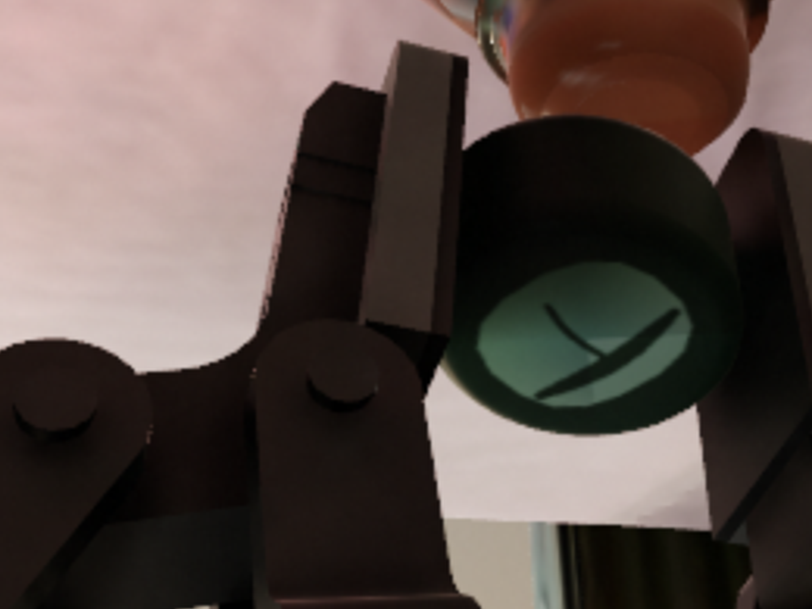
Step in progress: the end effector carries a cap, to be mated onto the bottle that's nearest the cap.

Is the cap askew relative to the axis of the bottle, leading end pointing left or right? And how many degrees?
1° right
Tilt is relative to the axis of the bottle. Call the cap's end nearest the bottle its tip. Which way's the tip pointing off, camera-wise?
Away from the camera.
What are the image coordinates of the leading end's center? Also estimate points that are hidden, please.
(576, 226)
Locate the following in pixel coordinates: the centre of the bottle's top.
(636, 123)
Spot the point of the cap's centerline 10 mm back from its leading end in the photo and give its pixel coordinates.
(581, 295)
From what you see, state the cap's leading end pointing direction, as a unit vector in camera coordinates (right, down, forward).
[-0.06, -0.68, 0.73]
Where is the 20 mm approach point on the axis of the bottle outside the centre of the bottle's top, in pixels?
(658, 283)
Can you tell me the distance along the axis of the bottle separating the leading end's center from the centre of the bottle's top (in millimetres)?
12
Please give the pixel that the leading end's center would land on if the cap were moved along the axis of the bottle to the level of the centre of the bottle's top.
(567, 131)
